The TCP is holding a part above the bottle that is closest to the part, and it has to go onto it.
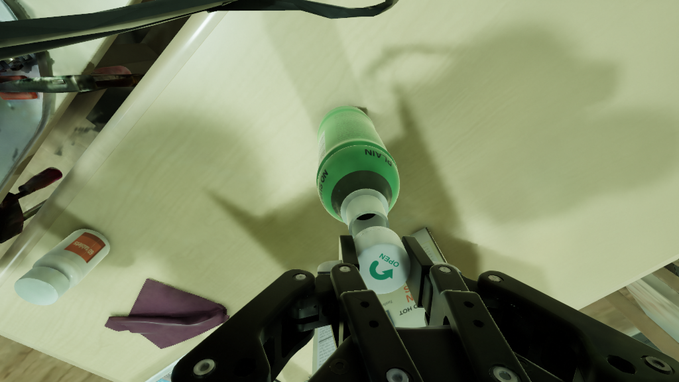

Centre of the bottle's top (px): x=369, y=228
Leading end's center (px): x=376, y=250
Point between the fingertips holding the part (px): x=375, y=250
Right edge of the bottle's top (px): x=389, y=223
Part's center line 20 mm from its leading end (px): x=382, y=268
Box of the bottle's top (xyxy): [348, 210, 389, 244]
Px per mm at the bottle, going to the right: 1.6
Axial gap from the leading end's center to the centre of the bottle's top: 14.3 mm
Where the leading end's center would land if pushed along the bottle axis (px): x=372, y=235
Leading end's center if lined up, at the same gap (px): x=372, y=242
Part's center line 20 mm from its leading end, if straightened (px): x=382, y=275

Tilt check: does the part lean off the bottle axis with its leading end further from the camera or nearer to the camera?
Further

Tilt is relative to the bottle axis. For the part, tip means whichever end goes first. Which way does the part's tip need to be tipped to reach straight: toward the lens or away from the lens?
Toward the lens, by 12°.

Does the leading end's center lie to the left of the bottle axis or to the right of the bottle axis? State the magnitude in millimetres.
Right, 0.7 mm

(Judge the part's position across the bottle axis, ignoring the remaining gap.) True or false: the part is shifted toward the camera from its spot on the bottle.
False
